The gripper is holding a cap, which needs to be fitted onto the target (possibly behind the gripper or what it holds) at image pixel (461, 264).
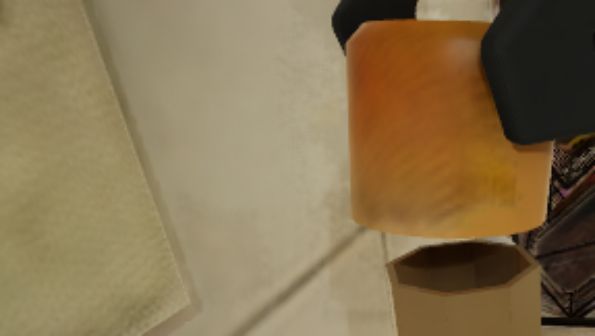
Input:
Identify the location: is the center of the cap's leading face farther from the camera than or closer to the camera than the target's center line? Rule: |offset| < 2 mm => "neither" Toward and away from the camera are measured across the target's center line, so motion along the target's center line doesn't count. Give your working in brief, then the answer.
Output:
Leading end at (448, 214), target at (461, 264)
Gap along the axis ≈ 9.8 mm
Pushed straight on, it lands at (453, 267)
Its miss has a component of 1.8 px closer to the camera
Scale that way ≈ 1.96 px/mm
Offset = 1.8 / 1.96 = 0.9 mm
Answer: neither
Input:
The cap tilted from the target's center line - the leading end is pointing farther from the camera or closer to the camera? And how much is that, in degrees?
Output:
closer, 4 degrees
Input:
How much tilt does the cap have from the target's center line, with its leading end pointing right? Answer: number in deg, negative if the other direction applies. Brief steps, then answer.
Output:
Leading end at (448, 214)
20 mm back along its center line: (449, 88)
If it were straight, that would be at (438, 89)
The difference has a component of 11.1 px right
At about 6.33 px/mm, that's 11.1 / 6.33 = 1.8 mm
Its rear end leans asin(1.8 / 20) = 5° that way, so its leading end points left
Answer: -5
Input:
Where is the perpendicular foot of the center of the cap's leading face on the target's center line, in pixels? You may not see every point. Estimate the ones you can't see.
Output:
(457, 211)
